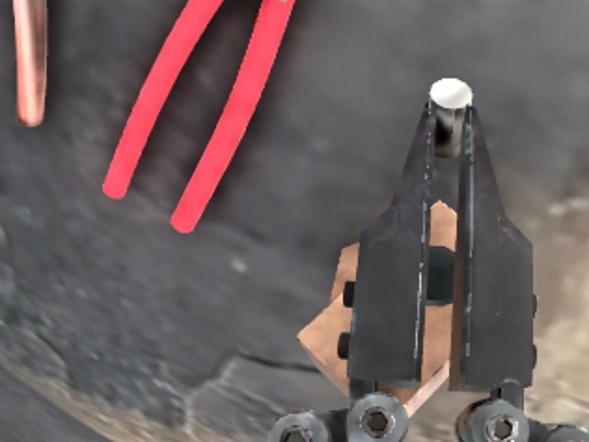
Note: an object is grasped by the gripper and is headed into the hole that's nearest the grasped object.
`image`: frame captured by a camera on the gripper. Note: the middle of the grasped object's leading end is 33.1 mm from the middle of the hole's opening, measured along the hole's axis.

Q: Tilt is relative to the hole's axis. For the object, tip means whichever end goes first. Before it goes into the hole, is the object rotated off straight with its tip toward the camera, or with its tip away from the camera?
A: It's rotated with its tip toward the camera.

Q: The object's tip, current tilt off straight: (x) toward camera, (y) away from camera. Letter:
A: x

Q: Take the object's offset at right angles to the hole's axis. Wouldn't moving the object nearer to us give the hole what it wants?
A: Yes

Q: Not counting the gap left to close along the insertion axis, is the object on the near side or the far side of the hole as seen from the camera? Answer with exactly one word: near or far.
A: far
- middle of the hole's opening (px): (435, 275)
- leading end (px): (444, 143)
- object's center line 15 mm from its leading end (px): (450, 101)
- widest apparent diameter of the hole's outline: 54 px
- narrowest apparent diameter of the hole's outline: 49 px
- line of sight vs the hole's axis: 22 degrees
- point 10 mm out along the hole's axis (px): (437, 261)
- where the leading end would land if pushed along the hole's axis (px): (437, 209)
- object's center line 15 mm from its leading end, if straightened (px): (448, 104)
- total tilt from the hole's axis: 3 degrees
